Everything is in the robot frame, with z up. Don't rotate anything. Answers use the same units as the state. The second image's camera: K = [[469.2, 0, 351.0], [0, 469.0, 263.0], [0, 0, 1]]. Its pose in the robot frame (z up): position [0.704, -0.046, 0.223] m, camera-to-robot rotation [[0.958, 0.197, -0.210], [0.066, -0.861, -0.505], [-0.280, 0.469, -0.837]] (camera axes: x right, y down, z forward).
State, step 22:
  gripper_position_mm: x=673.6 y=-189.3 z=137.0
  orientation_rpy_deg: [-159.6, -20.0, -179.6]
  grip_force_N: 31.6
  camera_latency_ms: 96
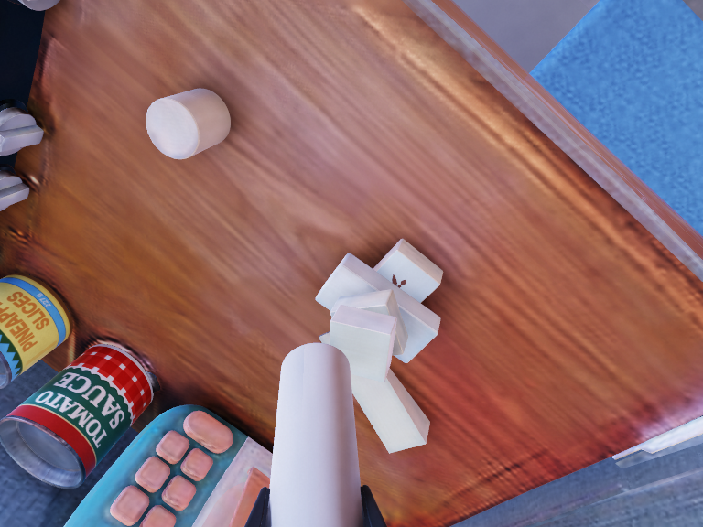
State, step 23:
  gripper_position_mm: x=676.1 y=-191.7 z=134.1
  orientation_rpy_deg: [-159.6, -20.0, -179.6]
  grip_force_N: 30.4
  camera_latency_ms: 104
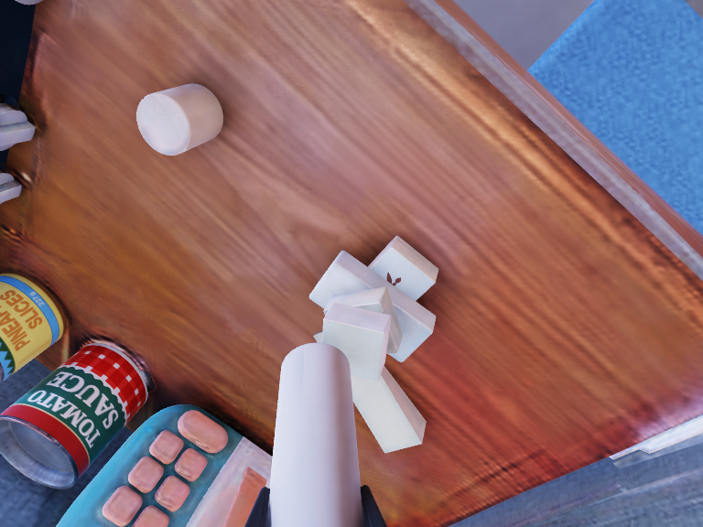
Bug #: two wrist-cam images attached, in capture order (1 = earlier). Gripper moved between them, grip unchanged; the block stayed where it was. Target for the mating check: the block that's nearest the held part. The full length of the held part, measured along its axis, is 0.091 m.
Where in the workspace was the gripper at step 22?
x=673.6 y=-189.3 z=137.0
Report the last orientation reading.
[-159.6, -20.0, -179.6]
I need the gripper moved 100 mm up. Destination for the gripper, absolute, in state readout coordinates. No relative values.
x=676.1 y=-191.7 z=234.1
